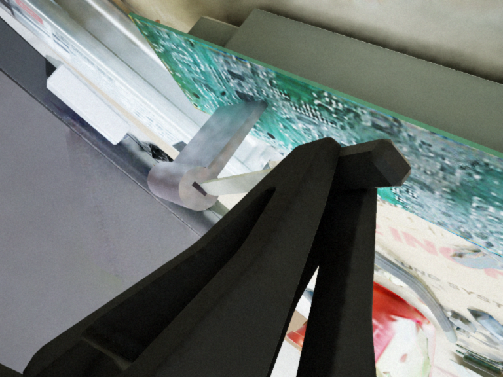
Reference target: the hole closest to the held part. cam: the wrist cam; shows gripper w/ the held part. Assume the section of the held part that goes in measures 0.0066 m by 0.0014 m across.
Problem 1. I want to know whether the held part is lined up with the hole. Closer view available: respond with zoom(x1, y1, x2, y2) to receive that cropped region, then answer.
zoom(180, 140, 280, 240)
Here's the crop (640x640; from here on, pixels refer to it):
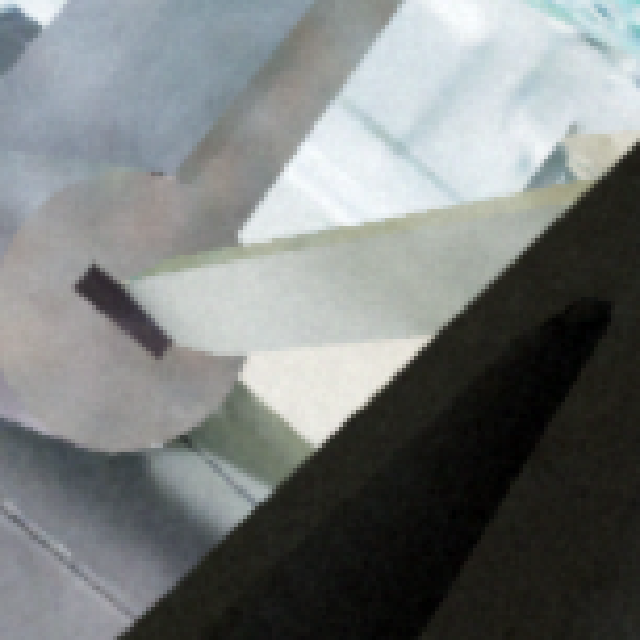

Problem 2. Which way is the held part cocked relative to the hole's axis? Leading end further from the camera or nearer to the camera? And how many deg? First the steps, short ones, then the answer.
Leading end at (151, 314)
50 mm back along its center line: (489, 266)
If it were straight, that would be at (520, 409)
The difference has a component of 60.9 px nearer to the camera
At about 19.09 px/mm, that's 60.9 / 19.09 = 3.2 mm
Its back end leans asin(3.2 / 50) = 4° that way, so its leading end points further from the camera
Answer: Further, 4°

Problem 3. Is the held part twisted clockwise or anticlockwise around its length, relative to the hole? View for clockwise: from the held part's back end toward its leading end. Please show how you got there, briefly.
Across its leading end, its midline runs from (120, 282) to (182, 345)
Matched to the hole, that would run from (117, 286) to (185, 341)
So it's rolled about 7° clockwise
Answer: Clockwise

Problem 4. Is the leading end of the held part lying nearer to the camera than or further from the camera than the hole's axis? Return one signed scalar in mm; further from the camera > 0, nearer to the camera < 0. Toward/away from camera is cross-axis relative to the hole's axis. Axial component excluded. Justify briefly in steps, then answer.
Leading end at (151, 314), hole at (126, 311)
Gap along the axis ≈ 3.2 mm
Pushed straight in, it lands at (133, 309)
Its miss has a component of 6.6 px further from the camera
Scale that way ≈ 15.23 px/mm
Offset = 6.6 / 15.23 = 0.4 mm
Answer: 0.4

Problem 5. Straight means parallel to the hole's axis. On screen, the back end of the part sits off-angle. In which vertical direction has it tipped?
Up

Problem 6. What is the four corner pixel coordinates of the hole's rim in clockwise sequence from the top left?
(93, 262), (179, 334), (159, 360), (73, 288)

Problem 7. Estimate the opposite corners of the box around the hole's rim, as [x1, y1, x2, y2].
[73, 262, 179, 360]

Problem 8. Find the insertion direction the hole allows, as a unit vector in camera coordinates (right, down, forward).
[-0.43, -0.09, 0.90]

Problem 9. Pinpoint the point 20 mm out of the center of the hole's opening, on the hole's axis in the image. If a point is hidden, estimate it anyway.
(246, 343)

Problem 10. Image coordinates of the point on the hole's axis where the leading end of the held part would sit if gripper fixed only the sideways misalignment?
(144, 316)
